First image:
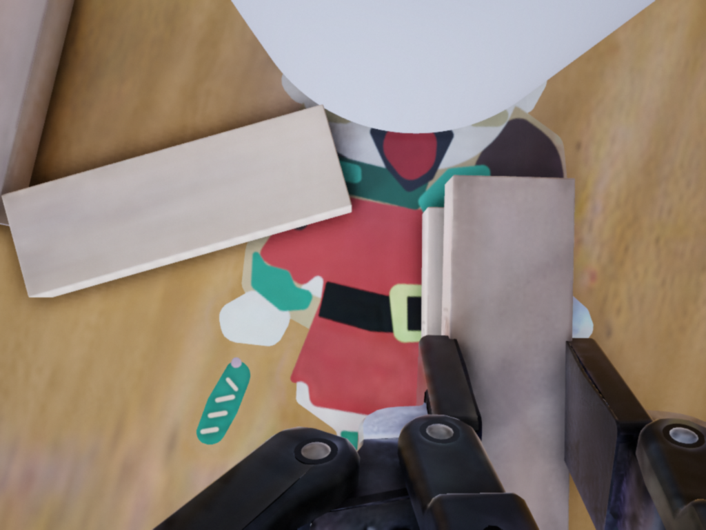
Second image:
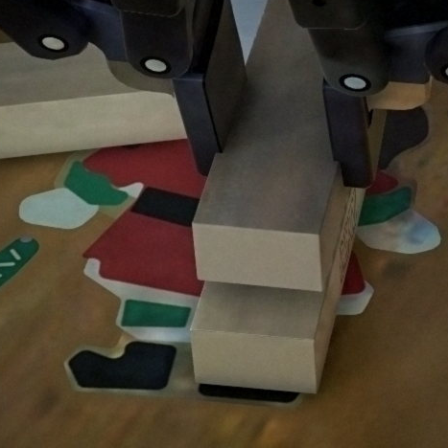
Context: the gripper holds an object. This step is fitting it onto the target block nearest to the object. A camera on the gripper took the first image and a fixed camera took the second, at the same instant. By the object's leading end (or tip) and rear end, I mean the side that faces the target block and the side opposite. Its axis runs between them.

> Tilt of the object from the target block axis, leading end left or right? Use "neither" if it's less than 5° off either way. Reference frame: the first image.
neither

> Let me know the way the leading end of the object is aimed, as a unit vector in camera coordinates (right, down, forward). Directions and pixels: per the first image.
[0.00, 0.02, 1.00]

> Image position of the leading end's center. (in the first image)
(497, 365)

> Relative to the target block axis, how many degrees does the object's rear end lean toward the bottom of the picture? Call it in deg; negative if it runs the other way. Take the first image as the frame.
1

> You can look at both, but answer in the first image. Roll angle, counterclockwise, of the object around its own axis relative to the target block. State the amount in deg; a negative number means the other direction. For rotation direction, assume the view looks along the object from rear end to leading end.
-1

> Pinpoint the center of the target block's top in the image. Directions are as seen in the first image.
(479, 375)

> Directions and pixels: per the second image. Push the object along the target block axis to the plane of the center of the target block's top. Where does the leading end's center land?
(299, 198)

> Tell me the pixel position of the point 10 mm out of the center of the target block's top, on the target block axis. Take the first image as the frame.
(487, 380)

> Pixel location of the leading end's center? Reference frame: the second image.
(297, 158)

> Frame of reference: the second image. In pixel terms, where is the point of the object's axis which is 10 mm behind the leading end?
(294, 119)

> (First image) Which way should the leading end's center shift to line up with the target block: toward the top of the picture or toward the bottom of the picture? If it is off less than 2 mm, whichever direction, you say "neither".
Down

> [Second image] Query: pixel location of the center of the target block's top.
(286, 208)

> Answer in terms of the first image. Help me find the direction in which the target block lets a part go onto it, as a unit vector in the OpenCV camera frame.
[0.00, 0.04, 1.00]

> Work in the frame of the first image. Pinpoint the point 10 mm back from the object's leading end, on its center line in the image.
(506, 370)

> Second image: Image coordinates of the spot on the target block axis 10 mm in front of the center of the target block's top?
(284, 169)

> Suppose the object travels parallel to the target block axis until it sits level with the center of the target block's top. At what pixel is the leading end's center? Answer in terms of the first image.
(489, 361)
